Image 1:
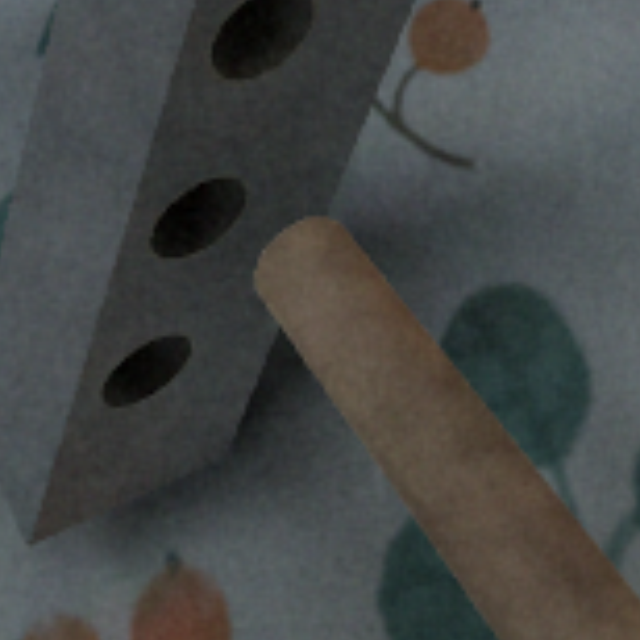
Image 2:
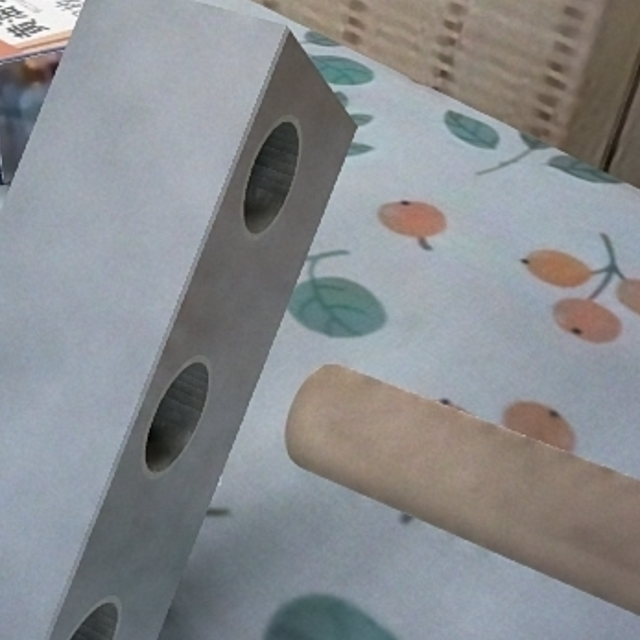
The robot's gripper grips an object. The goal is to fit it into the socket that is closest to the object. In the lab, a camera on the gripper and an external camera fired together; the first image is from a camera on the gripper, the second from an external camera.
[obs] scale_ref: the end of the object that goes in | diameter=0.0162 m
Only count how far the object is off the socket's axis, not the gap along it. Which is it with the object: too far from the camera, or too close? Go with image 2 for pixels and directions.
Too far from the camera, 4.1 mm.

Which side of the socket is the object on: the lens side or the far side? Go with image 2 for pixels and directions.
the far side

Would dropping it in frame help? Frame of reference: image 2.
Yes

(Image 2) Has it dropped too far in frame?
No

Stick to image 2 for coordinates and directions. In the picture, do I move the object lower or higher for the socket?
Move it lower in the picture.
